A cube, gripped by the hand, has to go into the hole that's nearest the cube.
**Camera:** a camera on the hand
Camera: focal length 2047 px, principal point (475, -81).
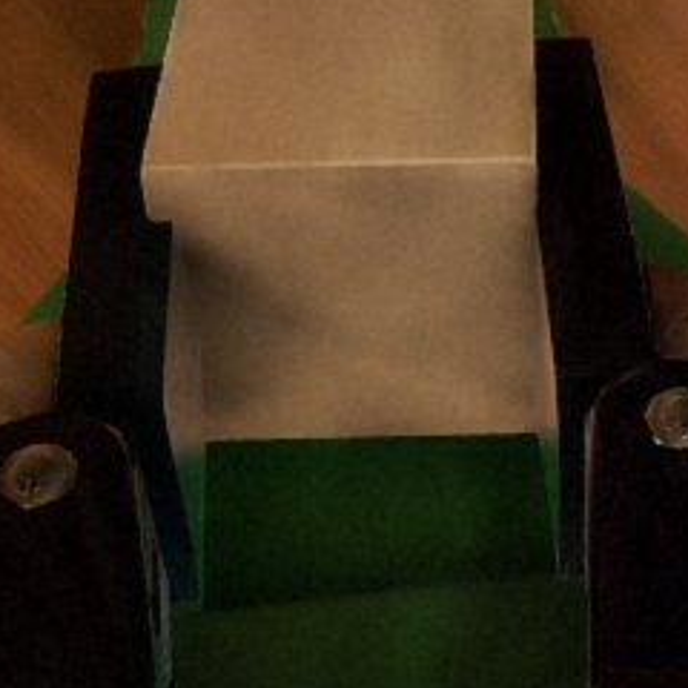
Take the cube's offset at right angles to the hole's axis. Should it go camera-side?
Yes.

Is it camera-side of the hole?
No.

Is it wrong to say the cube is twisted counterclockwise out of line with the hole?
Yes

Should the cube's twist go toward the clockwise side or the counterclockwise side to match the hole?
counterclockwise

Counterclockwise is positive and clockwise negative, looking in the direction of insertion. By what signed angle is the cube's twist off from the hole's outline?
-6°

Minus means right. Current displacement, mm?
-0.9 mm

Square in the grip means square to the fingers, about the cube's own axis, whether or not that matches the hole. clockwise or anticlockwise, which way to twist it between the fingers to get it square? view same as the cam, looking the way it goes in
anticlockwise
